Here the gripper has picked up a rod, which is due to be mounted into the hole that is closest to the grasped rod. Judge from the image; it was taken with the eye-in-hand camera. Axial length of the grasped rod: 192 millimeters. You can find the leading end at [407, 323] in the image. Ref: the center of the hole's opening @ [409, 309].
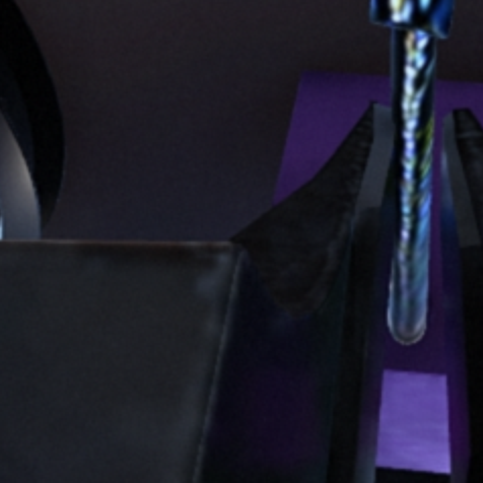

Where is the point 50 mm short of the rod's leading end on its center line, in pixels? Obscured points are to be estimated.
[417, 177]

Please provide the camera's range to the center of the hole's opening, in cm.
19.9 cm

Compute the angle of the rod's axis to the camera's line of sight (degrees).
27.9°

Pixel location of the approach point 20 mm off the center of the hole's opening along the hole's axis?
[412, 259]

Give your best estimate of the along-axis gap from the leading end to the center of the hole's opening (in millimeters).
5 mm

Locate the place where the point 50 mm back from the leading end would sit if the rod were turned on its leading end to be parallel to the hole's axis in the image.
[415, 177]

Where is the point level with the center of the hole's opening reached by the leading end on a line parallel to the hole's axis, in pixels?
[406, 336]

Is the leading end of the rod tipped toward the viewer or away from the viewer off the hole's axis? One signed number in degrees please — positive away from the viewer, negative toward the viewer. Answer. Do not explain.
0.2

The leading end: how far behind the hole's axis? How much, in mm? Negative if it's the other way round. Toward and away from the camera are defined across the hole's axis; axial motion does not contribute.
-6

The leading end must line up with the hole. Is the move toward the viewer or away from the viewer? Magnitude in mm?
Away, 6 mm

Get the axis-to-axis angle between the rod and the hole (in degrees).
0.5°
